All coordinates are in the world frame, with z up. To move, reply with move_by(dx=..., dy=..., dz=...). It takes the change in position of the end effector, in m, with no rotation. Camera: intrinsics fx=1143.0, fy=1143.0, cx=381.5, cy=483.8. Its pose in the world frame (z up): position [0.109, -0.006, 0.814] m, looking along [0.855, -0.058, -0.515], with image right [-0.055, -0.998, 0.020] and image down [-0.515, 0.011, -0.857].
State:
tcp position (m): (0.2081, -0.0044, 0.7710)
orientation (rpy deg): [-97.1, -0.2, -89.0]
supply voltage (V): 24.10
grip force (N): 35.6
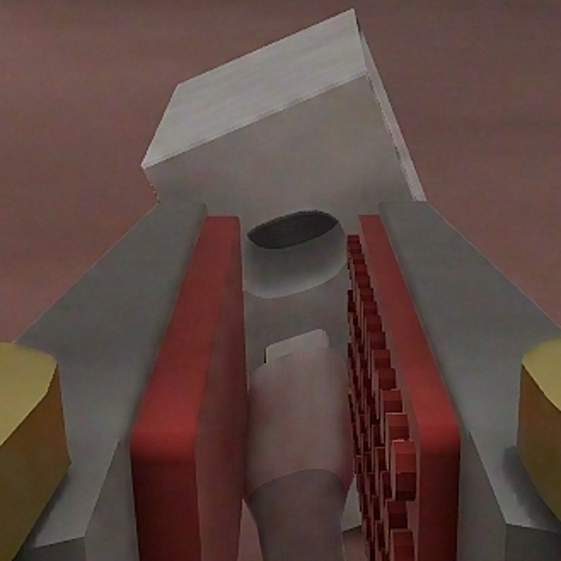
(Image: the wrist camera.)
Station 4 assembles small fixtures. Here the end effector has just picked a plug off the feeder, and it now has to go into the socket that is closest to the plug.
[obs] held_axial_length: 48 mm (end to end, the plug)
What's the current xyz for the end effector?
(0.2081, -0.0044, 0.7710)
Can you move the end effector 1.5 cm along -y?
move_by(dx=0.0000, dy=-0.0150, dz=0.0000)
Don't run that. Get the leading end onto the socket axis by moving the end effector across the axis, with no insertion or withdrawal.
move_by(dx=0.0000, dy=0.0006, dz=0.0056)
